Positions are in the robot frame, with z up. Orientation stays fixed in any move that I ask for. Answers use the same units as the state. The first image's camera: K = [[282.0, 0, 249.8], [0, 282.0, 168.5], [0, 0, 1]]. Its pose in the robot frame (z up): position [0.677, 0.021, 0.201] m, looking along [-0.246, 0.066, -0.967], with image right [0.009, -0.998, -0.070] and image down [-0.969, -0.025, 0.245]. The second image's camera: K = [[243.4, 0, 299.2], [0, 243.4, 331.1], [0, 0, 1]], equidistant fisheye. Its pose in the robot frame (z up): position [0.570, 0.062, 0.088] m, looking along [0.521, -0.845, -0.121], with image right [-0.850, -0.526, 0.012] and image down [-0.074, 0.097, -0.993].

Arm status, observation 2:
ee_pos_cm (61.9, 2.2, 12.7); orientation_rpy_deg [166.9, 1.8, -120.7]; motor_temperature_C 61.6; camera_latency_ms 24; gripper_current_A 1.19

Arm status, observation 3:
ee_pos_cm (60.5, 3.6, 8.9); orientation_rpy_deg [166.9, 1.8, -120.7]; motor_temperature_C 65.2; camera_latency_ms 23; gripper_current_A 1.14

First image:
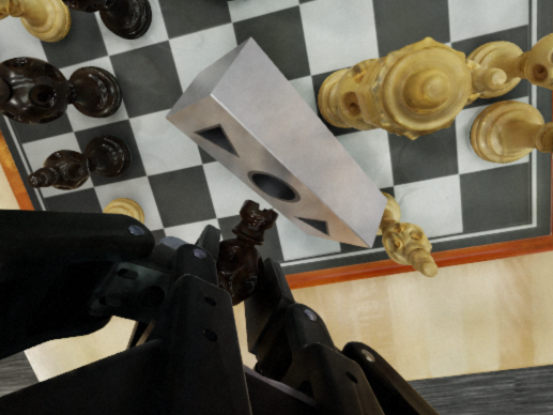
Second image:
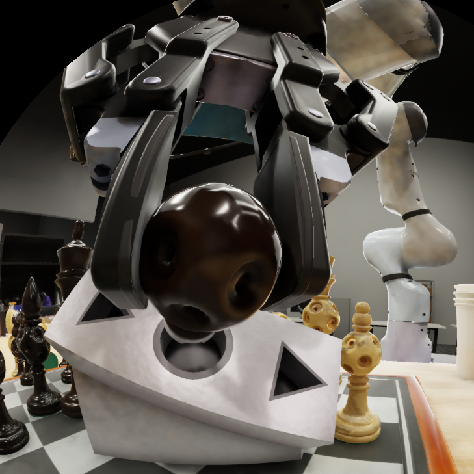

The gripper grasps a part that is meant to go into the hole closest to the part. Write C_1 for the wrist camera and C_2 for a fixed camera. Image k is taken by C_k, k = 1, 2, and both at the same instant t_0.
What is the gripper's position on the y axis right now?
3.6 cm
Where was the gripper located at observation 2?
(61.9, 2.2, 12.7)
